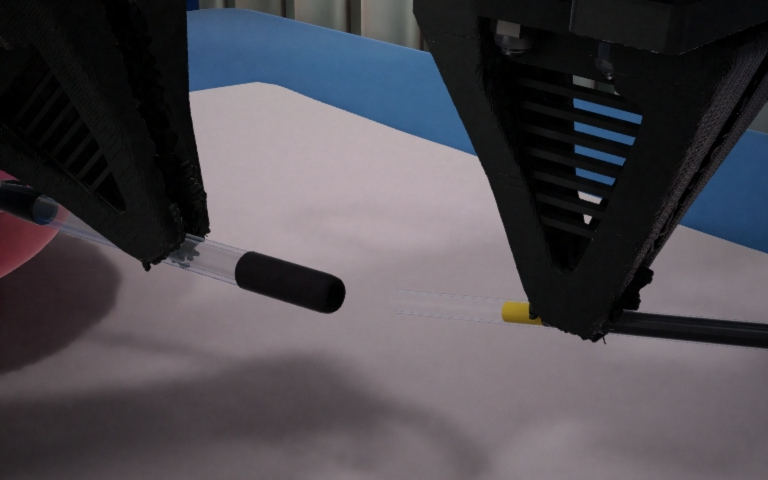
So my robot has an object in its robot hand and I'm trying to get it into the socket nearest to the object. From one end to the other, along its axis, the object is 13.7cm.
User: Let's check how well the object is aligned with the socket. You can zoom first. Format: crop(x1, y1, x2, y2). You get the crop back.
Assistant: crop(310, 170, 530, 390)
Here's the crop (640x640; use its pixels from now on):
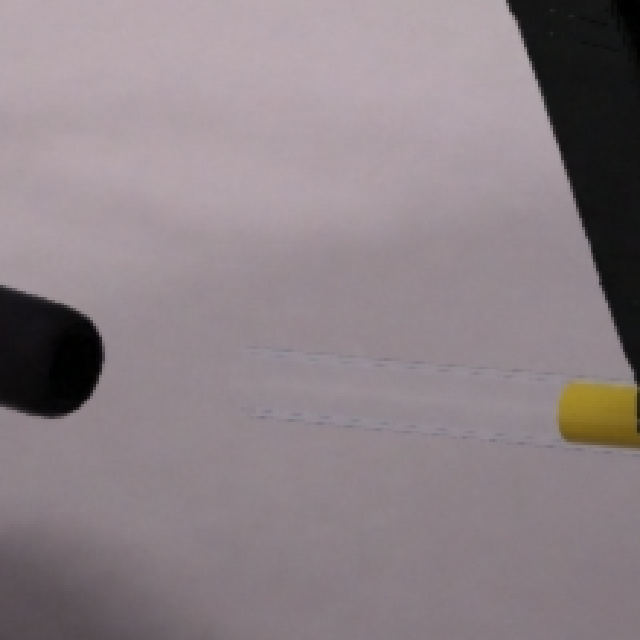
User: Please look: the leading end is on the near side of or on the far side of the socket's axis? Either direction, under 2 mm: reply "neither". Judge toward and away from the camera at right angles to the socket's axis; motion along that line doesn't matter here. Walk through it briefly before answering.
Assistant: Leading end at x=246, y=381, socket at x=71, y=367
Gap along the axis ≈ 11.8 mm
Pushed straight in, it lands at x=132, y=342
Its miss has a component of 49.3 px to the far side
Scale that way ≈ 6.92 px/mm
Offset = 49.3 / 6.92 = 7.1 mm
Answer: far side
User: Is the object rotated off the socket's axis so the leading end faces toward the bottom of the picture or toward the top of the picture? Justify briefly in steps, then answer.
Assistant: Leading end at x=246, y=381
30 mm back along its center line: x=562, y=411
If it were straight, that would be at x=557, y=486
The difference has a component of 72.8 px toward the top of the picture
At about 13.02 px/mm, that's 72.8 / 13.02 = 5.6 mm
Its back end leans asin(5.6 / 30) = 11° that way, so its leading end points toward the bottom of the picture
Answer: down
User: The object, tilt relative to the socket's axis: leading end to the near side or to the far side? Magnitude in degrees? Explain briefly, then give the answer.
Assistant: If it were straight, the object would be seen about 57° from end-on
It's seen about 54° from end-on
Its back end leans 57 - 54 = 3° to the near side, so its leading end points to the far side
Answer: 3° to the far side
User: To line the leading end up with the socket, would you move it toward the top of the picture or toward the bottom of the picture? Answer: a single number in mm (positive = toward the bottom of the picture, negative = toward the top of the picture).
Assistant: +3.5
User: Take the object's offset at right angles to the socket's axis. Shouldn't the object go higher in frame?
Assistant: No
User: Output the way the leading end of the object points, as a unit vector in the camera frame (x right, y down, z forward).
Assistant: [-0.80, -0.05, 0.59]
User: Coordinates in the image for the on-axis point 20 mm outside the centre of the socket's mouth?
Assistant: x=269, y=435
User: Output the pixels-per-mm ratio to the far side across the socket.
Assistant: 7.0
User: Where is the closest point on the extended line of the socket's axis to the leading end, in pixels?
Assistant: x=186, y=407
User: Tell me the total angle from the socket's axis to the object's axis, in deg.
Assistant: 11
